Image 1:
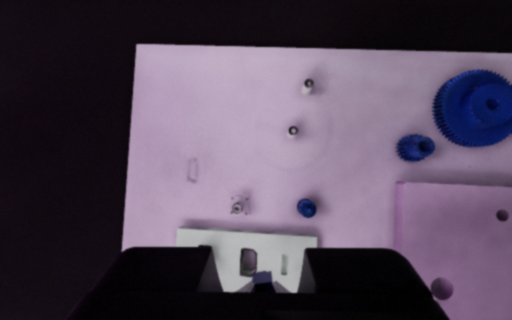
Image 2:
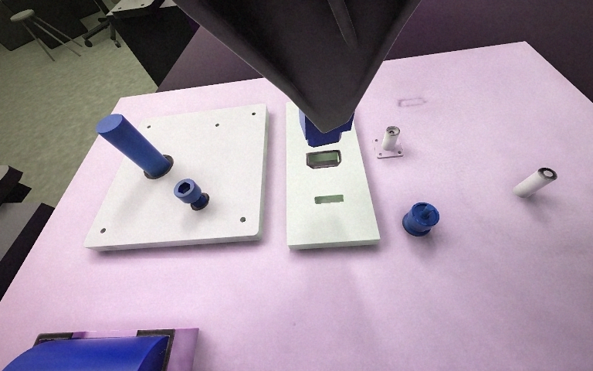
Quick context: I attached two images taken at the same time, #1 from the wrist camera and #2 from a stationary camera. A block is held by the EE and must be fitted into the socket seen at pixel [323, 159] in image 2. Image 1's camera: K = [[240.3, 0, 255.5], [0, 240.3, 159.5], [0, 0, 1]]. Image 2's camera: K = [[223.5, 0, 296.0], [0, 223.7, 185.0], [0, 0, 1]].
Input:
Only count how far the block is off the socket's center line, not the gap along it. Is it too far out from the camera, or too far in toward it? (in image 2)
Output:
Too far in toward the camera, 13.6 mm.
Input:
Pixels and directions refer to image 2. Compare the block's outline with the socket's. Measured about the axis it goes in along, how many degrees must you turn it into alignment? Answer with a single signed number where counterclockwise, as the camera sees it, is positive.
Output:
-11 degrees
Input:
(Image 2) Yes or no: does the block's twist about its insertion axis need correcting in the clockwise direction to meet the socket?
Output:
Yes
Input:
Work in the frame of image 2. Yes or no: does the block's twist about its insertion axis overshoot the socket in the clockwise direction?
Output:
No
